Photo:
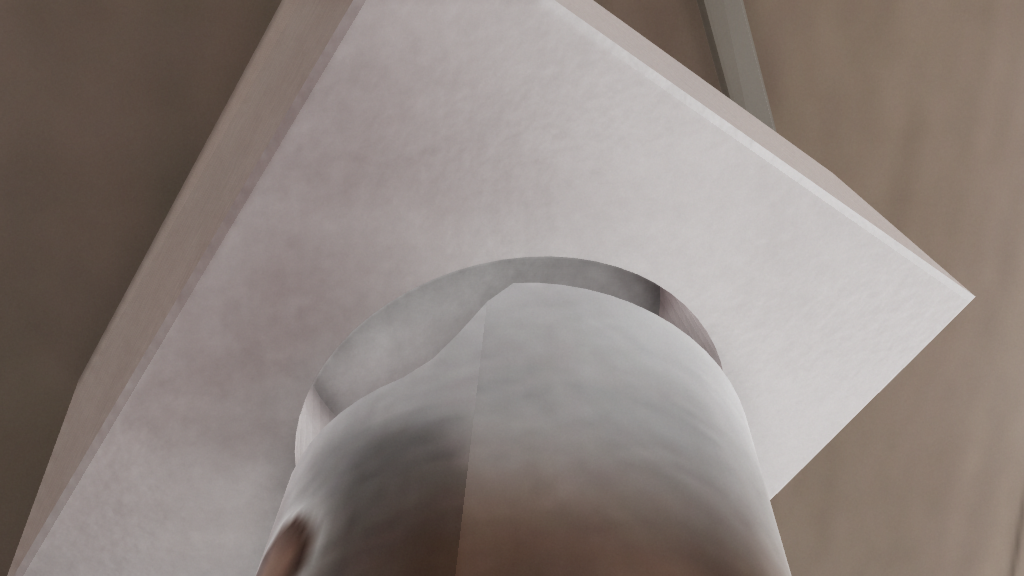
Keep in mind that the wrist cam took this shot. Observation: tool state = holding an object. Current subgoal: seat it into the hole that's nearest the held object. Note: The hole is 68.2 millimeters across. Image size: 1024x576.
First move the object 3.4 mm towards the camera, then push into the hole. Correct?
Not yet. That move goes the wrong way. Swing the object's back end 12 deg right and 3 deg away from the camera, pivoting on its leading end. Shift the object 3.4 mm away from the camera. Then slide it straight in.

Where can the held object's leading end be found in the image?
[528, 469]

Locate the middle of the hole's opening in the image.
[518, 445]

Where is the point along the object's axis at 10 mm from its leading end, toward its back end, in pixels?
[526, 520]

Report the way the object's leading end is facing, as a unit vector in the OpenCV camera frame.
[0.04, -0.52, 0.85]

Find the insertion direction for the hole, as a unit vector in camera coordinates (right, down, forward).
[-0.18, -0.53, 0.83]

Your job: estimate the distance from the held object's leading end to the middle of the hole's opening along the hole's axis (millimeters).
9.1

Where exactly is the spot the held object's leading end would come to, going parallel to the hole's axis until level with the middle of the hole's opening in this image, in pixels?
[516, 428]
